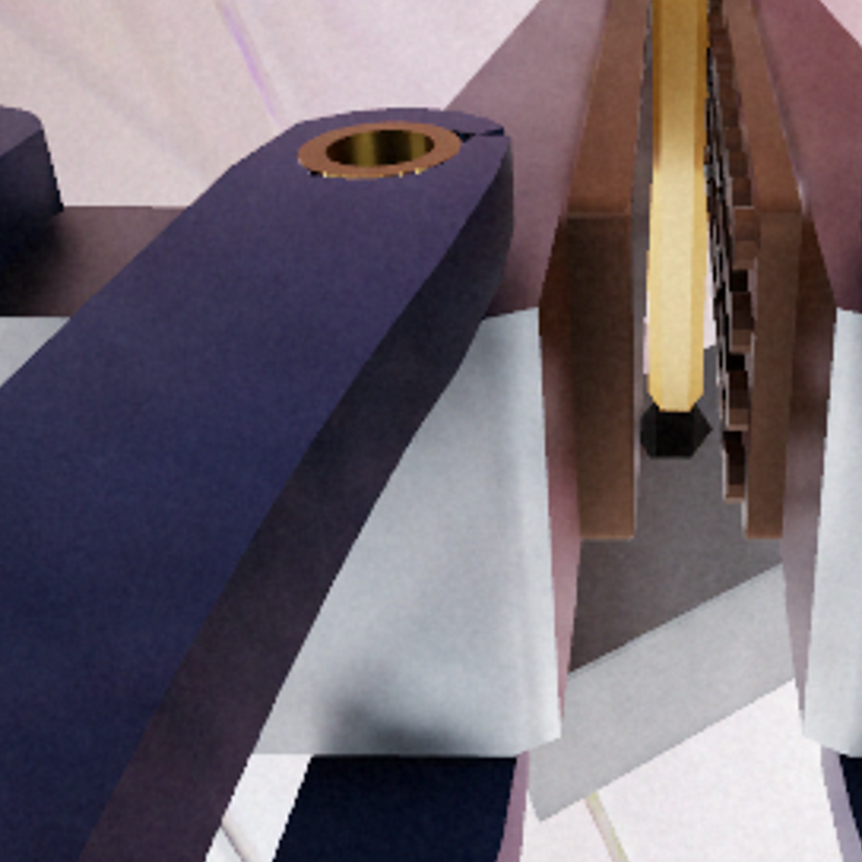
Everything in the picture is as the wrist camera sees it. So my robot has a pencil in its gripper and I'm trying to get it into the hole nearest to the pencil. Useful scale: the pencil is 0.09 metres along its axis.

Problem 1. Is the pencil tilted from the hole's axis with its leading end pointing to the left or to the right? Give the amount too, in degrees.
0.8° left
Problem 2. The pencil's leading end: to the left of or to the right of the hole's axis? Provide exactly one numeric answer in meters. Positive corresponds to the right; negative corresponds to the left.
0.0004
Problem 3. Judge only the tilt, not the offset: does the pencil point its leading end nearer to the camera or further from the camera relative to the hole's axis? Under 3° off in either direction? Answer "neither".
nearer
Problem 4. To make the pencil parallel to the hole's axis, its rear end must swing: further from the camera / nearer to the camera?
nearer
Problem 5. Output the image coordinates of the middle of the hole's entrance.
(672, 428)
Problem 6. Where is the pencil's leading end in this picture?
(675, 393)
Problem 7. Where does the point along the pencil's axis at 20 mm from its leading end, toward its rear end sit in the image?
(677, 264)
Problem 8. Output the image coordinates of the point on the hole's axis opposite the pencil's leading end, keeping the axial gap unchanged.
(671, 393)
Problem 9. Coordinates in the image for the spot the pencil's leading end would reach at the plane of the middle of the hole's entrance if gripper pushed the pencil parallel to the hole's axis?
(675, 428)
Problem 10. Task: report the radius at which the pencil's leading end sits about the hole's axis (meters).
0.0005
